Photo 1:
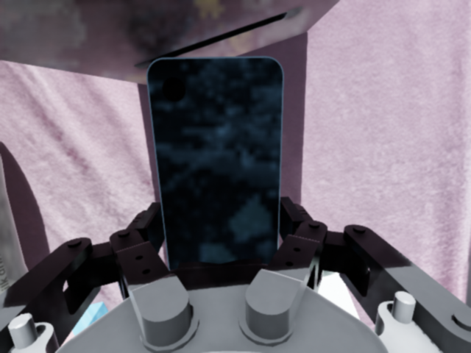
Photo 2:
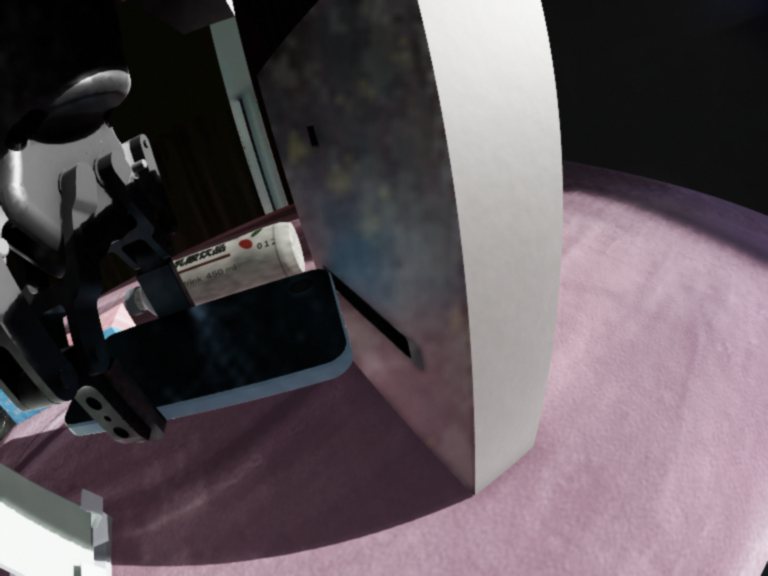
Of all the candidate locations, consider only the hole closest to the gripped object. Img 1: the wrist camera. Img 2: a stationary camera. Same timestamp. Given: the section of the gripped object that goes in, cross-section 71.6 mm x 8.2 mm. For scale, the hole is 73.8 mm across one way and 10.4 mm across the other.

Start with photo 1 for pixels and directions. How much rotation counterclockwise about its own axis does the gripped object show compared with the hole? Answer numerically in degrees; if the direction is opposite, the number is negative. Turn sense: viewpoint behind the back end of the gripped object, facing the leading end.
-3
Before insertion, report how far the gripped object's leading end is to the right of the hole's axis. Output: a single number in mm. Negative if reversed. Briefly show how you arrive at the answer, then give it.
Leading end at [214, 57], hole at [216, 39]
Gap along the axis ≈ 8.2 mm
Pushed straight in, it lands at [209, 40]
Its miss has a component of 6.7 px left
Scale that way ≈ 1.95 px/mm
Offset = 6.7 / 1.95 = 3.4 mm
=> -3.4
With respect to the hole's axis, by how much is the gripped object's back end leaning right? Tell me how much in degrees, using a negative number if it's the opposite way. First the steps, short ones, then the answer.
Leading end at [214, 57]
50 mm back along its center line: [219, 152]
If it were straight, that would be at [242, 148]
The difference has a component of 23.4 px left
At about 1.72 px/mm, that's 23.4 / 1.72 = 13.6 mm
Its back end leans asin(13.6 / 50) = 16° that way, so its leading end points right
=> -16
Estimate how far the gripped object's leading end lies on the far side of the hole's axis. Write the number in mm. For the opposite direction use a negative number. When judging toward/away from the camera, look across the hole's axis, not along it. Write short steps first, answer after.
Photo 1: leading end at [214, 57], hole at [216, 39]
Photo 2: leading end at [340, 308], hole at [361, 307]
Let g be the gap along the axis, d the offset away from photo 1's camera, and s the offset to the right in photo 1
s ≈ -3.4 mm
In photo 1 it looks 7.6 mm out along the axis: 0.98 g + 0.22 d = 7.6
In photo 2 it looks -3.6 mm across the axis (down is positive): 0.82 d + 0.57 s = -3.6
Solving: g = 8.2 mm, d = -2.0 mm
=> -2.0
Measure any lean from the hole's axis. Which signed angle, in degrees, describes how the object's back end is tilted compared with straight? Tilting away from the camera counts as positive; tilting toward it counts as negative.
-2°
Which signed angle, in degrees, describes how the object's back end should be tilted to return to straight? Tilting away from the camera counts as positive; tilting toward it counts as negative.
+2°
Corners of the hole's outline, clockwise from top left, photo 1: [147, 61], [287, 11], [283, 18], [153, 63]
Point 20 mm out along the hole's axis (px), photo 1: [228, 79]
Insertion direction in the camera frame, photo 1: [-0.30, -0.91, -0.29]
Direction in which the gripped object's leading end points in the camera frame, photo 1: [-0.03, -0.96, -0.28]
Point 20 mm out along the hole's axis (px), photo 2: [320, 327]
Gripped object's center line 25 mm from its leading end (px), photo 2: [285, 324]
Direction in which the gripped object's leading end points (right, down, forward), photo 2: [0.95, -0.28, 0.13]
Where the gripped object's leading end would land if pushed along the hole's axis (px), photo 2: [357, 300]
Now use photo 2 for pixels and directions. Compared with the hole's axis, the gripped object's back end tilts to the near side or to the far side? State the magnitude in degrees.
12° to the far side
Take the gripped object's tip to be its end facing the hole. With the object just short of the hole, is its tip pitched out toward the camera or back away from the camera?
Out toward the camera
